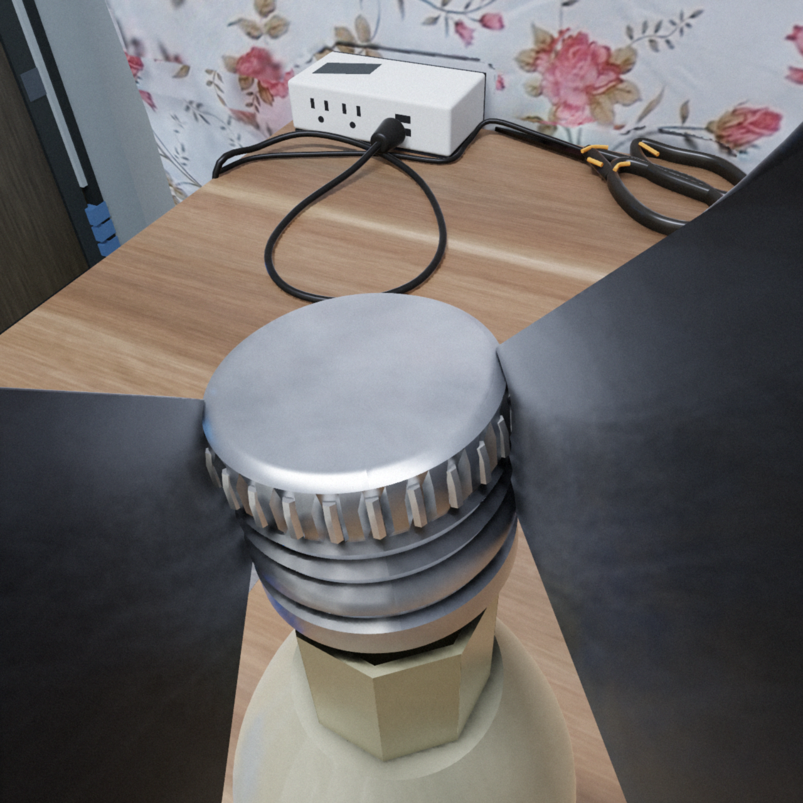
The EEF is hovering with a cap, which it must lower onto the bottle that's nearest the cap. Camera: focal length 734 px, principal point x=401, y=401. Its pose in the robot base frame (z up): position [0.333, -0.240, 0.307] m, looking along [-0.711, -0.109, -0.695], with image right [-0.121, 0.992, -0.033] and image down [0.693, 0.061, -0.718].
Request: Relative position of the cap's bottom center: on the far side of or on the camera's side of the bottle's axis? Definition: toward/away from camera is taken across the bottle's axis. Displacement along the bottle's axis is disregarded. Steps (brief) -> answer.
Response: Bottom at x=388, y=542, bottle at x=389, y=573
Gap along the axis ≈ 1.9 mm
Pushed straight on, it lands at x=389, y=550
Its miss has a component of 22.7 px away from the camera
Scale that way ≈ 6.55 px/mm
Offset = 22.7 / 6.55 = 3.5 mm
Final answer: far side

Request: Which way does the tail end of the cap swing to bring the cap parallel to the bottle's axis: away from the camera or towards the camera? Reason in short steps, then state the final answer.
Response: Bottom at x=388, y=542
20 mm back along its center line: x=364, y=431
If it were straight, that would be at x=380, y=437
The difference has a component of 7.5 px away from the camera
At about 6.5 px/mm, that's 7.5 / 6.5 = 1.2 mm
Its tail end leans asin(1.2 / 20) = 3° that way, so its bottom points towards the camera
Final answer: towards

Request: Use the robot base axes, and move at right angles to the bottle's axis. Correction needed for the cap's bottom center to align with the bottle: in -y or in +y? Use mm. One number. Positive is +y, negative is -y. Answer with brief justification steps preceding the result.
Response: Move right ≈ -0.2 mm, along [-0.20, 0.98, 0.00]
Move away from the camera ≈ -3.5 mm, along [-0.98, -0.20, 0.00]
y: -0.2 × 0.98 + -3.5 × -0.2 = 0.5 mm
Final answer: 0.5

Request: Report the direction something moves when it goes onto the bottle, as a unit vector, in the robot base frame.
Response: [0.00, 0.00, -1.00]

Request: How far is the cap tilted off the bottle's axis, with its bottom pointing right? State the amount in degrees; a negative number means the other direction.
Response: 5

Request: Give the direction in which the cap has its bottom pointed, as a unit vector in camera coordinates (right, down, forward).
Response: [0.13, 0.75, 0.65]

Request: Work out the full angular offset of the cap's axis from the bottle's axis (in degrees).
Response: 6 degrees
